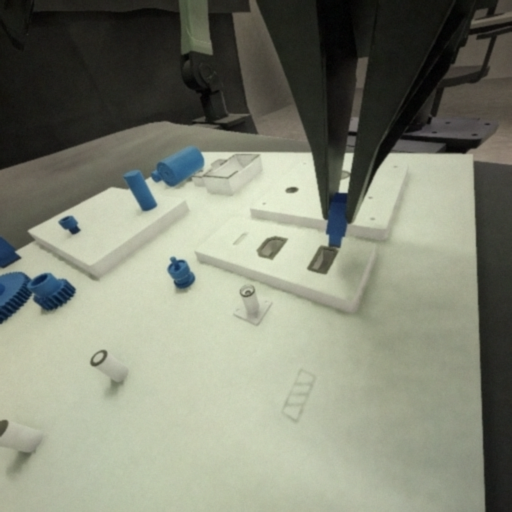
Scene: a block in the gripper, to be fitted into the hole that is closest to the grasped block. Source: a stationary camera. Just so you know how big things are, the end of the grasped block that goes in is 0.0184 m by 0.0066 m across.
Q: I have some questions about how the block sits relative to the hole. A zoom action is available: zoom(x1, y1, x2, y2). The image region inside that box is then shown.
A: zoom(290, 180, 400, 290)
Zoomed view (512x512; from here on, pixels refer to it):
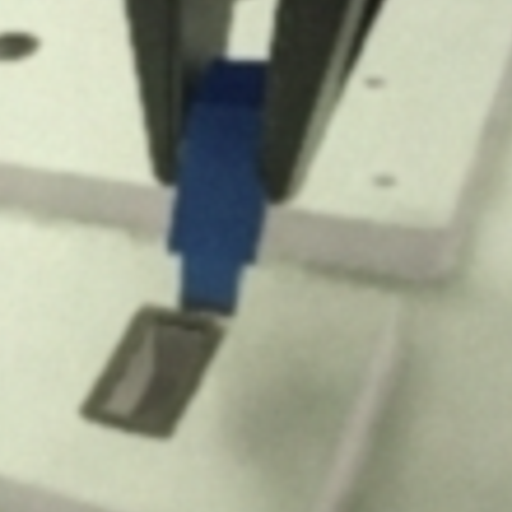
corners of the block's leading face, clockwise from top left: (204, 217), (257, 224), (234, 318), (177, 309)
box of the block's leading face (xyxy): [177, 217, 257, 318]
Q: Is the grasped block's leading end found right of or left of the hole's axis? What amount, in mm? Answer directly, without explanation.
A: 7.4 mm right
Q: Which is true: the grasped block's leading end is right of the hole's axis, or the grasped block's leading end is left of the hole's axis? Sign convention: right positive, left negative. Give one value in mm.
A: 7.4
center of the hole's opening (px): (155, 367)
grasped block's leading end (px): (218, 265)
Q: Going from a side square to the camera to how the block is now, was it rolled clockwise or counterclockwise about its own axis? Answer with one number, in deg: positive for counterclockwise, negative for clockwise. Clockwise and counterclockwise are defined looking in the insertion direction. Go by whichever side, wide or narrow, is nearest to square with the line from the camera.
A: -5
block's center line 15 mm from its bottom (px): (230, 165)
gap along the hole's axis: 14.0 mm
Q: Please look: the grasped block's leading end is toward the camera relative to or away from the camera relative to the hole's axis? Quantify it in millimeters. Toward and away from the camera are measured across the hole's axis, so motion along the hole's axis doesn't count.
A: 4.0 mm away
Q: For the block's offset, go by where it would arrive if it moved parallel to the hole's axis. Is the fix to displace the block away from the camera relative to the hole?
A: No
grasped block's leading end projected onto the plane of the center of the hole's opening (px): (214, 349)
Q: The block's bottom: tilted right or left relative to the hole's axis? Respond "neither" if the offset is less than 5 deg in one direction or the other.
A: neither
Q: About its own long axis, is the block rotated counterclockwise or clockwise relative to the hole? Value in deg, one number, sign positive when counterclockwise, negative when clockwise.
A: 9
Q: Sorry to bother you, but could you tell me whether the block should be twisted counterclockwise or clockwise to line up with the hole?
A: Clockwise
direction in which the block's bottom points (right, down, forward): [0.15, 0.71, 0.69]
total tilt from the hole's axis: 3 deg
